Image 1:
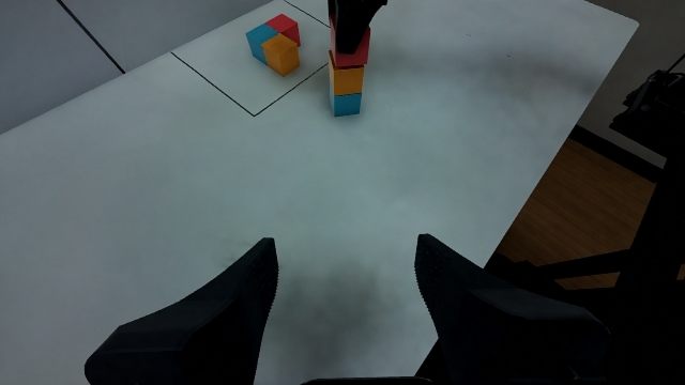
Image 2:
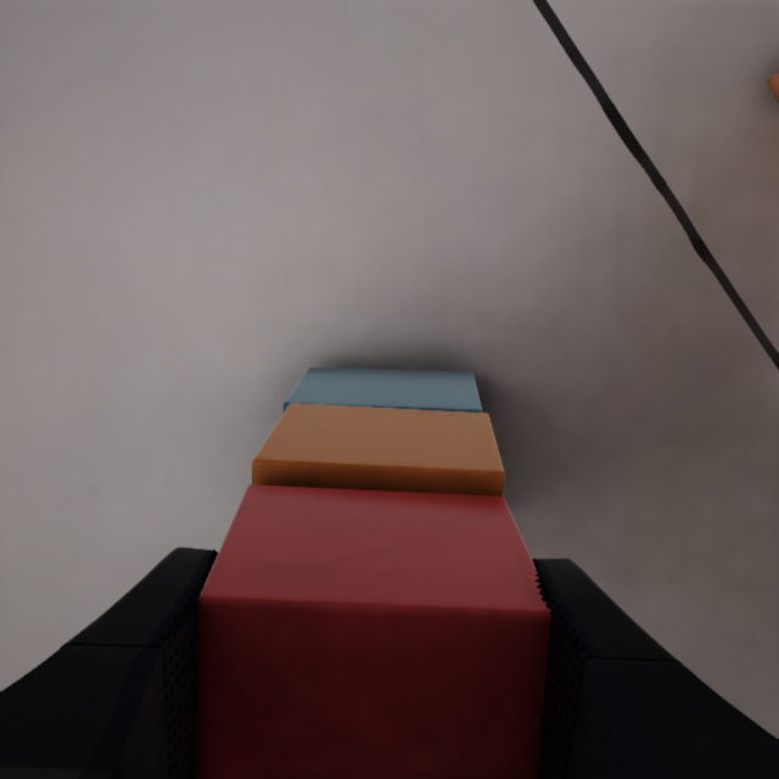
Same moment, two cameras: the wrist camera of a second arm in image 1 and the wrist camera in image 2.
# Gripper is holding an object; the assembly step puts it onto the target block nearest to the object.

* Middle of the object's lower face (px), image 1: (348, 56)
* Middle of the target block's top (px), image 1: (346, 58)
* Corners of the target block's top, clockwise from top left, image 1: (328, 50), (358, 47), (364, 67), (333, 70)
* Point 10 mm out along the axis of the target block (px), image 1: (346, 51)
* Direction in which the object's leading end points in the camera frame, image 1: [-0.01, 0.49, 0.87]
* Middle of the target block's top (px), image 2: (372, 584)
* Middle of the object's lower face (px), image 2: (370, 609)
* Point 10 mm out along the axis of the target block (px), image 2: (368, 612)
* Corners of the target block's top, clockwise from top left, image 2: (248, 457), (507, 471), (490, 704), (247, 689)
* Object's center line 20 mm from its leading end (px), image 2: (369, 676)
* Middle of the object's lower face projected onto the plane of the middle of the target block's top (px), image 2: (371, 602)
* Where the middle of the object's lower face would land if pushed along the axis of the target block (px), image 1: (348, 58)
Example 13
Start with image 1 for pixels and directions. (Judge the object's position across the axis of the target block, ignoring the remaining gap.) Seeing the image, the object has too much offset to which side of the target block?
The right
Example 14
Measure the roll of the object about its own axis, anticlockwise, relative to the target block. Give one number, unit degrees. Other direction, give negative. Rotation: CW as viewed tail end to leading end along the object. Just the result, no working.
-1
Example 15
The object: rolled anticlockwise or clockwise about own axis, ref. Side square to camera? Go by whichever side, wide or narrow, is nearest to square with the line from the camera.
Anticlockwise
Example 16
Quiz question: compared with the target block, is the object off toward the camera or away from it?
Away from it
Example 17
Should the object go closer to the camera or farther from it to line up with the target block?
Closer
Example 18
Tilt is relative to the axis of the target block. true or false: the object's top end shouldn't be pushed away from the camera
true
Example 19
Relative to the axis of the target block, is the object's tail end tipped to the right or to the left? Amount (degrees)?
Left, 1 degree
